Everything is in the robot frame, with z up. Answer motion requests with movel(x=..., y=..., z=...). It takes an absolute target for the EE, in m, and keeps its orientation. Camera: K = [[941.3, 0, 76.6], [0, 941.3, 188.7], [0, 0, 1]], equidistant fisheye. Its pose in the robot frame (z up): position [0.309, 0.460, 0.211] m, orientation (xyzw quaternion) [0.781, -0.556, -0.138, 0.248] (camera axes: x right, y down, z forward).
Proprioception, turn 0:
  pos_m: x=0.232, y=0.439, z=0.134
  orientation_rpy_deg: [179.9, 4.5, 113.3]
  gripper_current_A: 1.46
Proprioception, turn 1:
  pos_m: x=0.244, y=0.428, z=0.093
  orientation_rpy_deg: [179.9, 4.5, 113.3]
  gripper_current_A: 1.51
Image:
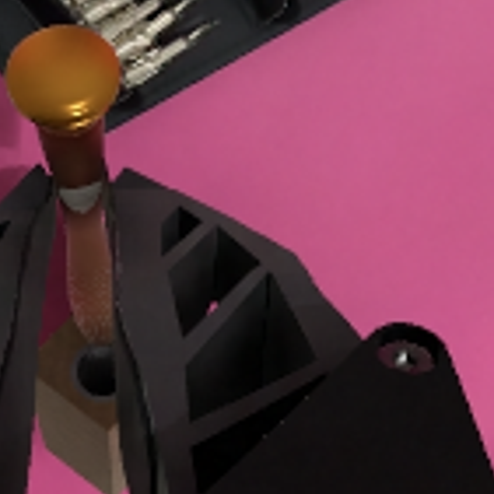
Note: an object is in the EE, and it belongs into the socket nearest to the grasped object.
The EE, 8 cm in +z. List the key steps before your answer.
Now at x=0.244, y=0.428, z=0.093
Move by x=0.000, y=0.000, z=0.080
x: 0.244 + 0.000 = 0.244
y: 0.428 + 0.000 = 0.428
z: 0.093 + 0.080 = 0.173
So: movel(x=0.244, y=0.428, z=0.173)

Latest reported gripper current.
1.51 A

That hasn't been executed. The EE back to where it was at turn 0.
movel(x=0.232, y=0.439, z=0.134)
